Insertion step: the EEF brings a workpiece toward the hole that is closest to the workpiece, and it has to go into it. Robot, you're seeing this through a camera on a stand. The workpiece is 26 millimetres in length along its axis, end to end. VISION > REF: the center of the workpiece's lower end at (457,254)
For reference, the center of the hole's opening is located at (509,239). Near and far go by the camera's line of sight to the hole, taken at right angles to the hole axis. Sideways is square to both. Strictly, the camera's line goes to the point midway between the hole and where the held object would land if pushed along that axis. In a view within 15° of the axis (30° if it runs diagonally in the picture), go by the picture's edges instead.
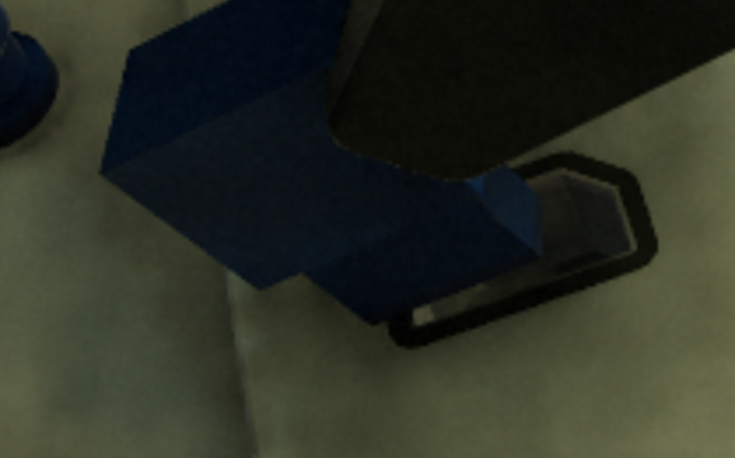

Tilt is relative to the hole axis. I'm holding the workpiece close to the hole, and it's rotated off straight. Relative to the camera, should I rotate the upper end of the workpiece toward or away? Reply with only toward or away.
toward
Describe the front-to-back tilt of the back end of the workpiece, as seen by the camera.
Leaning away from the camera
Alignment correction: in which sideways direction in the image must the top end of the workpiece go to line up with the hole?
Right
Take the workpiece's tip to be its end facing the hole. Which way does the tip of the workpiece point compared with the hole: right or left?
Right
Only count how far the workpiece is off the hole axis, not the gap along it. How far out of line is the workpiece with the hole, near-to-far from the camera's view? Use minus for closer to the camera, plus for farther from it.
-3 mm
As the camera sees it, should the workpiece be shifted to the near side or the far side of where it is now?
the far side
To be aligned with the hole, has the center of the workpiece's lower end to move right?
Yes
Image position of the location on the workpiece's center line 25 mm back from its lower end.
(237,66)
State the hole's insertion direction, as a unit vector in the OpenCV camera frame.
[0.17, 0.53, 0.83]
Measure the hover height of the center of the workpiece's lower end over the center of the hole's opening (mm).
5 mm
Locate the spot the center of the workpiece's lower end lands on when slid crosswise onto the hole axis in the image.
(493,206)
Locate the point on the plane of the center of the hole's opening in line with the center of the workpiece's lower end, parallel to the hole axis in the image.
(475,286)
